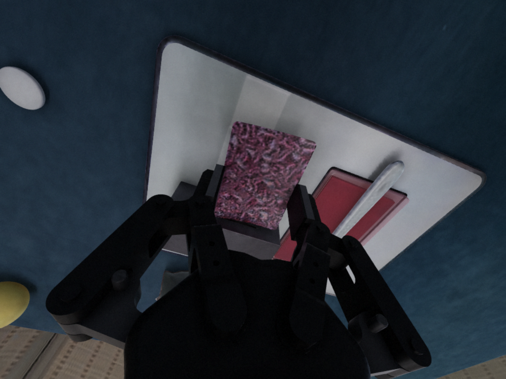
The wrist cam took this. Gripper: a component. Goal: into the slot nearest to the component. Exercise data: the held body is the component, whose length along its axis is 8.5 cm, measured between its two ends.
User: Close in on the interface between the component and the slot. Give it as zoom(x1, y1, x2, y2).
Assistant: zoom(160, 110, 340, 290)
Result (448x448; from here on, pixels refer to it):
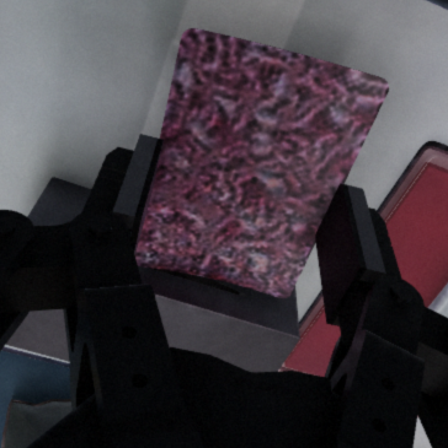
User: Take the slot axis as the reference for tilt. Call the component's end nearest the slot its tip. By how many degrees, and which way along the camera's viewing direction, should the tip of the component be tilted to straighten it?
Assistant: 3° toward the camera
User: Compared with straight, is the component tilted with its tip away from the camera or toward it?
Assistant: It's tilted with its tip away from the camera.
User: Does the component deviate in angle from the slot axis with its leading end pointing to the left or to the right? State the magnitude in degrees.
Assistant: right, 5 degrees
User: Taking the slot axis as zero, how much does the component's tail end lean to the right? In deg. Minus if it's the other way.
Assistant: -5
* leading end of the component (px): [211, 280]
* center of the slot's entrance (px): [163, 267]
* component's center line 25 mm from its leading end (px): [230, 227]
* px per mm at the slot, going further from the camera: 2.0
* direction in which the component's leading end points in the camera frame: [-0.26, 0.77, 0.58]
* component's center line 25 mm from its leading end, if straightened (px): [238, 228]
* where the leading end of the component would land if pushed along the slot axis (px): [208, 287]
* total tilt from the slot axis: 6 degrees
